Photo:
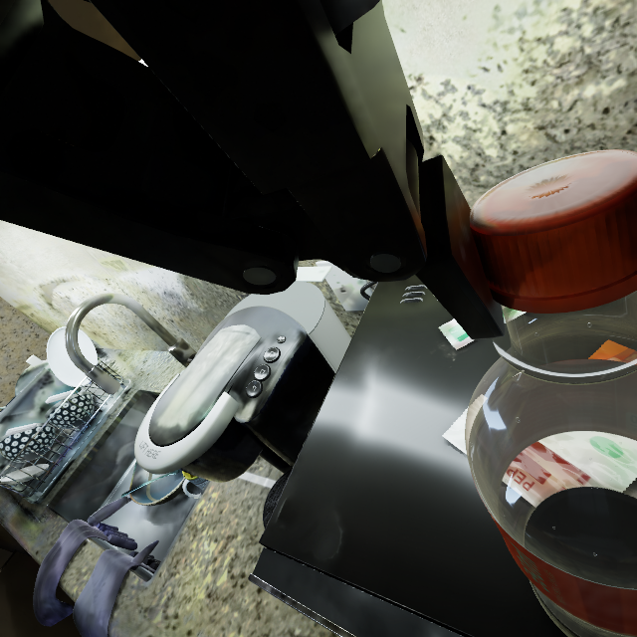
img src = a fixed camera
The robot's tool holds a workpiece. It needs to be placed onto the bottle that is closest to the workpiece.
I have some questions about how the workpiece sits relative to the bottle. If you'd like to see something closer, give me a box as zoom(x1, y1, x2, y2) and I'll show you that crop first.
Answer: zoom(277, 120, 637, 480)
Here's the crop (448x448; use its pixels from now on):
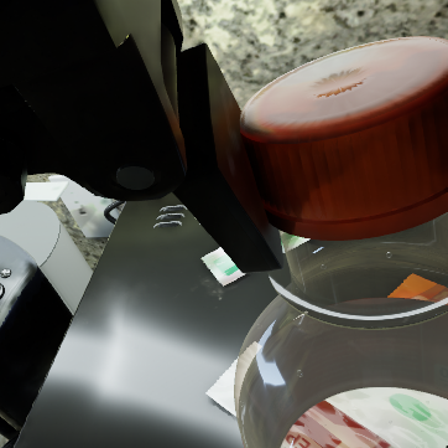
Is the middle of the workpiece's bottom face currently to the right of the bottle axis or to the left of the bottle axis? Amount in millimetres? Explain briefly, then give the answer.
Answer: Lower end at [359, 182], bottle at [365, 246]
Gap along the axis ≈ 14.8 mm
Pushed straight on, it lands at [368, 246]
Its miss has a component of 3.4 px right
Scale that way ≈ 6.78 px/mm
Offset = 3.4 / 6.78 = 0.5 mm
So: 0.5 mm right
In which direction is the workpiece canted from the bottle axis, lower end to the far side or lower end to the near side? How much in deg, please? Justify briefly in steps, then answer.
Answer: Lower end at [359, 182]
10 mm back along its center line: [347, 126]
If it were straight, that would be at [351, 130]
The difference has a component of 5.9 px to the far side
At about 3.93 px/mm, that's 5.9 / 3.93 = 1.5 mm
Its top leans asin(1.5 / 10) = 9° that way, so its lower end points to the near side
So: 9° to the near side
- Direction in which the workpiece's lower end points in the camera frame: [0.45, 0.77, 0.44]
